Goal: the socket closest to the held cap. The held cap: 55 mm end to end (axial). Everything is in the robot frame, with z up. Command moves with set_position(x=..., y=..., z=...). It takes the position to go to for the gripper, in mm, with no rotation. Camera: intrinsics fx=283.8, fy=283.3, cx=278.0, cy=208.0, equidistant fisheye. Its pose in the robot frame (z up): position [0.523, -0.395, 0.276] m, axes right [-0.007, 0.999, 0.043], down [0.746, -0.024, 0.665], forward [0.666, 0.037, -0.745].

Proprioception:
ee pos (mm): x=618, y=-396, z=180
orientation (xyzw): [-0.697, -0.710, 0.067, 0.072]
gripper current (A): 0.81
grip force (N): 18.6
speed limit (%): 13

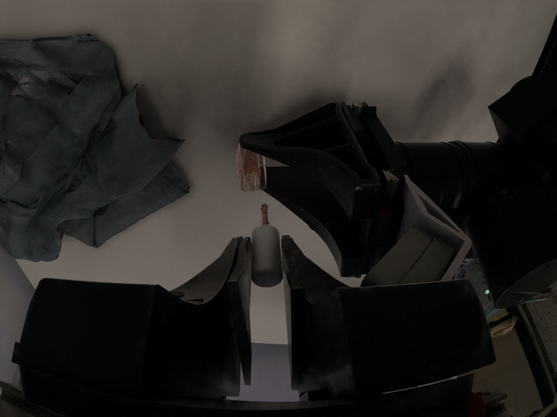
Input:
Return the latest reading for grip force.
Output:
18.6 N
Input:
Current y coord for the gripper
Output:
-396 mm
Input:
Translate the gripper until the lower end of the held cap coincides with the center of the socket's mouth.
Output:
set_position(x=626, y=-405, z=152)
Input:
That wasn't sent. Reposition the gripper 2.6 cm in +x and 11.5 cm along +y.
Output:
set_position(x=644, y=-281, z=180)
